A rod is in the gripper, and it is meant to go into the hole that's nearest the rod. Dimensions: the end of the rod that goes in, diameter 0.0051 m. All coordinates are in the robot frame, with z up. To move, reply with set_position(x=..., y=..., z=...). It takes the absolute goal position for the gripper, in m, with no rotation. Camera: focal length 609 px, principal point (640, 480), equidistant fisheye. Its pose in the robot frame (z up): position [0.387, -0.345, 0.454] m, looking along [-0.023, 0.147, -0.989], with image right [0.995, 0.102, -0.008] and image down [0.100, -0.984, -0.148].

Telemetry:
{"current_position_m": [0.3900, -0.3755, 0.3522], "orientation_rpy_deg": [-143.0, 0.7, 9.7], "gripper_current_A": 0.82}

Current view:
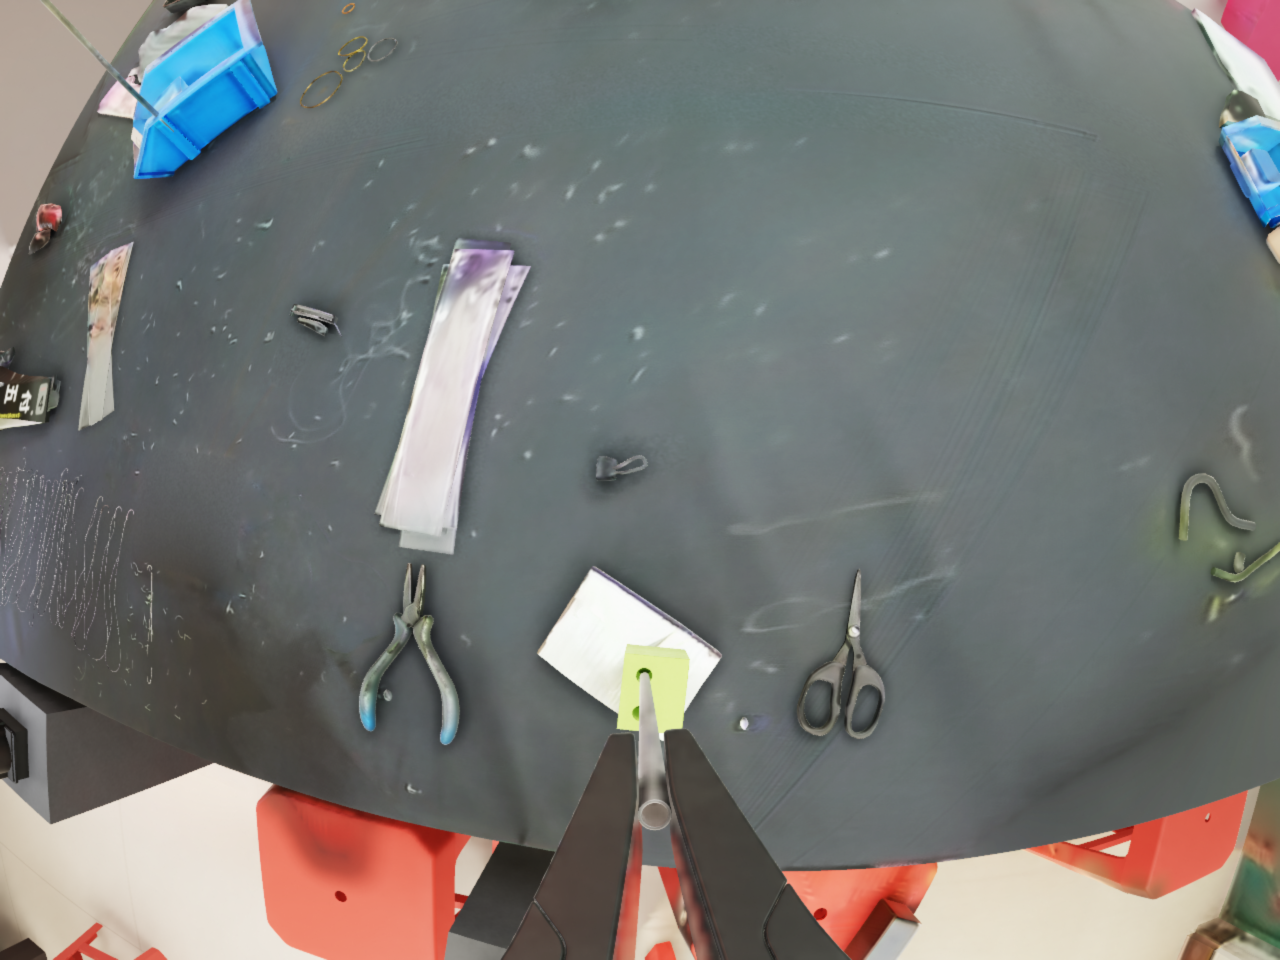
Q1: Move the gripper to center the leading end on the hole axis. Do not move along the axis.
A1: set_position(x=0.3902, y=-0.3794, z=0.3522)
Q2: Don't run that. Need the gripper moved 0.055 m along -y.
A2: set_position(x=0.3900, y=-0.4305, z=0.3522)
